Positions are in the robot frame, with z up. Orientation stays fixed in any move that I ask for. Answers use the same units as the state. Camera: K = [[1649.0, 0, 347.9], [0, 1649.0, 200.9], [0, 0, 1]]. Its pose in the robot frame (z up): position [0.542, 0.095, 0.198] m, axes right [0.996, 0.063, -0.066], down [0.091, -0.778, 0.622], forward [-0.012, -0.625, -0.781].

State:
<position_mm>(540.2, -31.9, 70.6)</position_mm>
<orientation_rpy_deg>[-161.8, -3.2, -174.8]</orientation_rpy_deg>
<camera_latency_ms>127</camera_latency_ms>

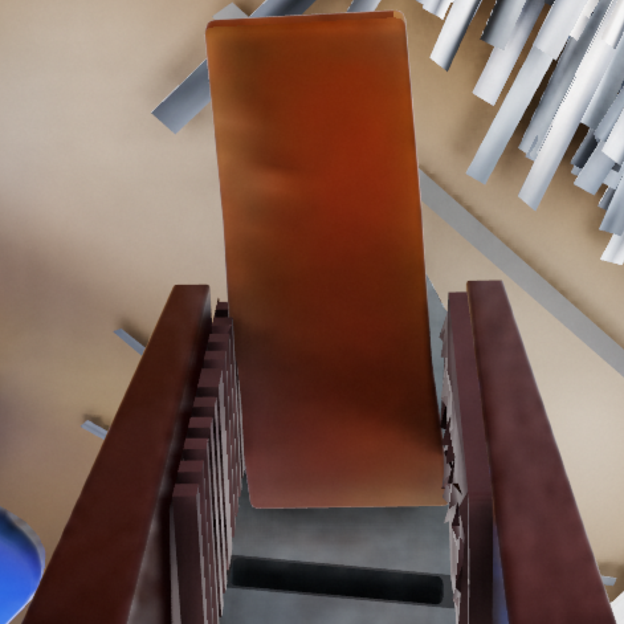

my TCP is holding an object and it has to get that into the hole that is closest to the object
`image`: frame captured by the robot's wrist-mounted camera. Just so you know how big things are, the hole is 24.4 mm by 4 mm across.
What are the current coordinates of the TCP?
(540.2, -31.9, 70.6)
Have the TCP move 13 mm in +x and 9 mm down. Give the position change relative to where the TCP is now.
(13.0, 0.0, -9.0)
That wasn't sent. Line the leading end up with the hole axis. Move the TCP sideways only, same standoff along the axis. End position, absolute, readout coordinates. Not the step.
(539.5, -31.9, 76.6)
